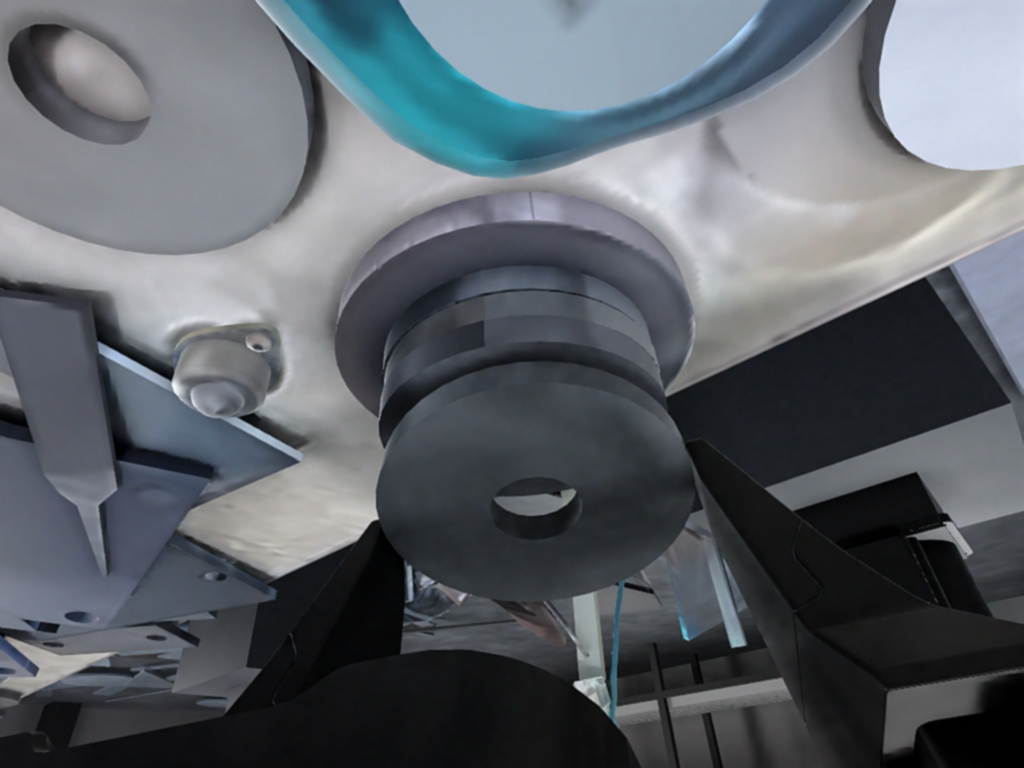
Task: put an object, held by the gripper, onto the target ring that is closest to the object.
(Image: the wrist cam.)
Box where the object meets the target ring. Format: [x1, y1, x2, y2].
[240, 158, 850, 768]
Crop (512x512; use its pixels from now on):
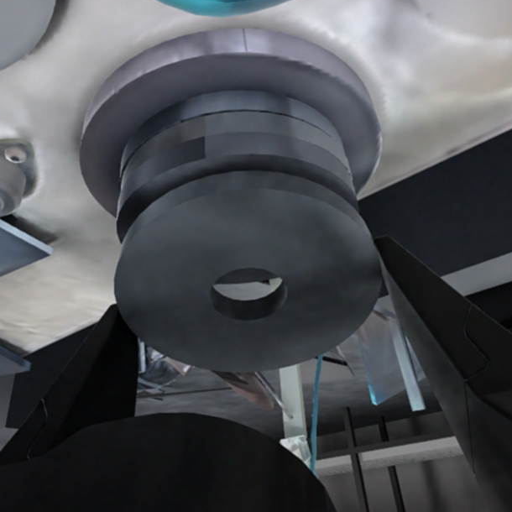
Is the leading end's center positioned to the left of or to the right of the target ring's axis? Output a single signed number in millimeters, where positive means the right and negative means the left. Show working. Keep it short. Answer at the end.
Leading end at (246, 275), target ring at (238, 231)
Gap along the axis ≈ 15.1 mm
Pushed straight on, it lands at (242, 231)
Its miss has a component of 4.1 px to the right
Scale that way ≈ 3.23 px/mm
Offset = 4.1 / 3.23 = 1.3 mm
Answer: +1.3
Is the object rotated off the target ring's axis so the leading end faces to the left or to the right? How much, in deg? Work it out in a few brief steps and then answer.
Leading end at (246, 275)
10 mm back along its center line: (248, 302)
If it were straight, that would be at (249, 307)
The difference has a component of 0.4 px to the left
At about 3.6 px/mm, that's 0.4 / 3.6 = 0.1 mm
Its back end leans asin(0.1 / 10) = 1° that way, so its leading end points to the right
Answer: 1° right
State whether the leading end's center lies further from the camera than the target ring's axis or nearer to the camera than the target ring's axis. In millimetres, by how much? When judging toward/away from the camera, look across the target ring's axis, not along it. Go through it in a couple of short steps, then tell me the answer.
Leading end at (246, 275), target ring at (238, 231)
Gap along the axis ≈ 15.1 mm
Pushed straight on, it lands at (242, 231)
Its miss has a component of 0.2 px nearer to the camera
Scale that way ≈ 1.68 px/mm
Offset = 0.2 / 1.68 = 0.1 mm
Answer: 0.1 mm nearer
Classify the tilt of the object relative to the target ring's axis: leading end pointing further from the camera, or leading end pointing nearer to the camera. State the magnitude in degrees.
17° further
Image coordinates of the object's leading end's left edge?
(120, 285)
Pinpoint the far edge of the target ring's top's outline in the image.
(243, 283)
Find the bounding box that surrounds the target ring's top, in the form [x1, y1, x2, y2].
[117, 153, 359, 283]
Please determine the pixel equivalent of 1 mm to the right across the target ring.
3.2
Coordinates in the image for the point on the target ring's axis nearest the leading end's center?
(242, 276)
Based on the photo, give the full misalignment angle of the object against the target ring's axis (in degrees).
17
